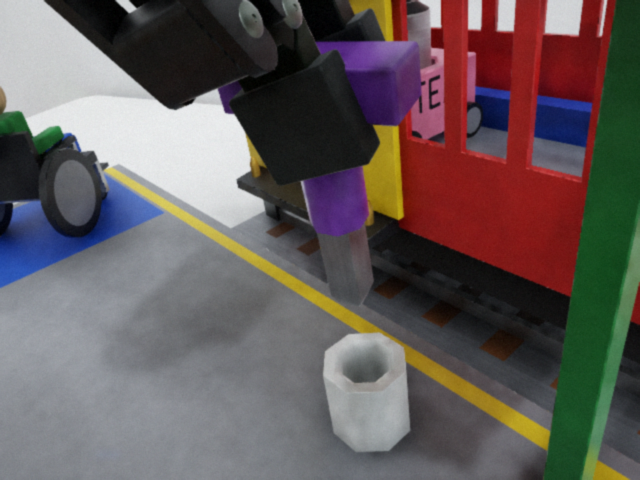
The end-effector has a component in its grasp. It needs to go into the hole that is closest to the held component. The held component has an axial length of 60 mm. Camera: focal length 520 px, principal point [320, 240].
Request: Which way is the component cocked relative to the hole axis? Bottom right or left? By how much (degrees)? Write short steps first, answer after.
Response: Bottom at [354, 296]
30 mm back along its center line: [335, 195]
If it were straight, that would be at [339, 186]
The difference has a component of 5.7 px left
At about 4.75 px/mm, that's 5.7 / 4.75 = 1.2 mm
Its rear end leans asin(1.2 / 30) = 2° that way, so its bottom points right
Final answer: Right, 2°

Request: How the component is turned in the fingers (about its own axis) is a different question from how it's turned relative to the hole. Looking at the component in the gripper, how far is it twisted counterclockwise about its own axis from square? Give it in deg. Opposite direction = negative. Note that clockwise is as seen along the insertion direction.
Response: -6

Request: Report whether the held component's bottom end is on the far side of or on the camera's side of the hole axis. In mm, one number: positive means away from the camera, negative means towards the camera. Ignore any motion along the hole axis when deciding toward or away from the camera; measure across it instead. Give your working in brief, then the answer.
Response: Bottom at [354, 296], hole at [364, 360]
Gap along the axis ≈ 24.0 mm
Pushed straight in, it lands at [363, 366]
Its miss has a component of 6.0 px towards the camera
Scale that way ≈ 2.73 px/mm
Offset = 6.0 / 2.73 = 2.2 mm
Final answer: -2.2

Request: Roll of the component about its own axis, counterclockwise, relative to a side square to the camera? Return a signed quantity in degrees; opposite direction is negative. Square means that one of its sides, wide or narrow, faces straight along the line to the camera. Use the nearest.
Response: -32

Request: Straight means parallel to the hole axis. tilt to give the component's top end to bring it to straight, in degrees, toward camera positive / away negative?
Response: -7°

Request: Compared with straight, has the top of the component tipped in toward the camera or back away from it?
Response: It has tipped 7 degrees in toward the camera.
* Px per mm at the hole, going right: 3.7
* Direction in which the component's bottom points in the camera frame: [0.17, 0.77, 0.62]
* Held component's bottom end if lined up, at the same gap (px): [355, 291]
